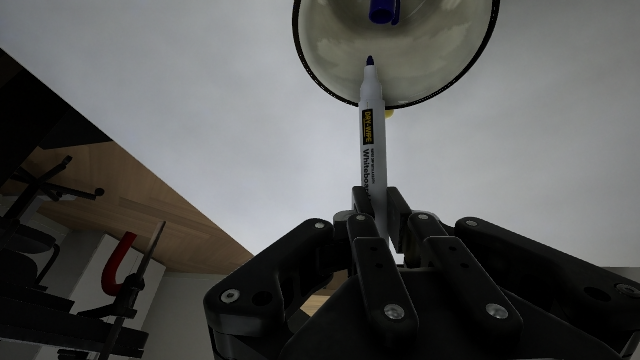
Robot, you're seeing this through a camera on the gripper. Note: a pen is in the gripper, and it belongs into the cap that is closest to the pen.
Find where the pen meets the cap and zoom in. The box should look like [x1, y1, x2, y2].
[300, 0, 430, 130]
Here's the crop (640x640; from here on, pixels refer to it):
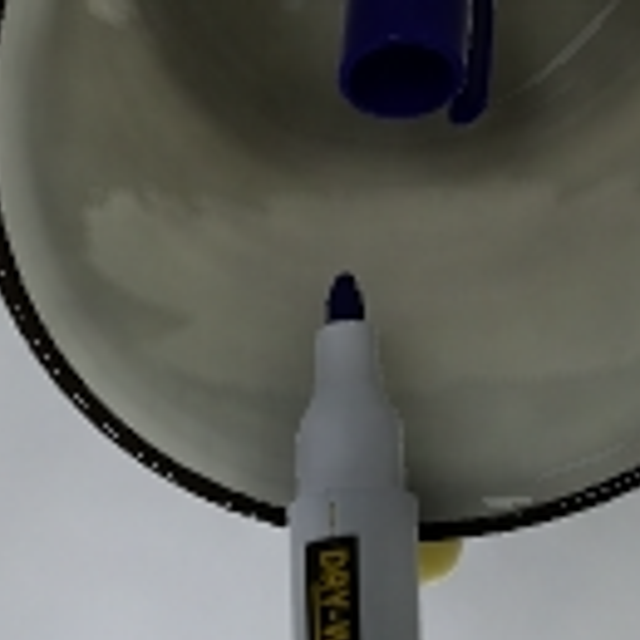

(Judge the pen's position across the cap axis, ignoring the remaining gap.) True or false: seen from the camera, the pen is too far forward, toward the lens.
True

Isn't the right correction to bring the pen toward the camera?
No

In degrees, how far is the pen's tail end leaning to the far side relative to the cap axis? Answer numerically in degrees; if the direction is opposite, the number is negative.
3.1

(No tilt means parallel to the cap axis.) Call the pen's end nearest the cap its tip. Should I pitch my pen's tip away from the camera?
Yes.

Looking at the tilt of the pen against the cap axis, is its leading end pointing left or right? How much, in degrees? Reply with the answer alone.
left, 7.0°

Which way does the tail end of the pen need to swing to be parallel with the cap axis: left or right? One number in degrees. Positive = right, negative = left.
-7.0

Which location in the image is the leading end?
(343, 273)

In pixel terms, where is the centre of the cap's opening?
(400, 80)

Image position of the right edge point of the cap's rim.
(455, 81)

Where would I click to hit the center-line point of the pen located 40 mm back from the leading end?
(355, 601)

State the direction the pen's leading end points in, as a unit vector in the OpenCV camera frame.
[-0.02, -1.00, 0.06]

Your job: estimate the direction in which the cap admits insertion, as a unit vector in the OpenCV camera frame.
[0.10, -0.99, 0.09]

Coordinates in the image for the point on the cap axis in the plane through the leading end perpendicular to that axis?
(382, 287)

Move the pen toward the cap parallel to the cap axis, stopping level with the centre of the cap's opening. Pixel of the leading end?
(363, 63)
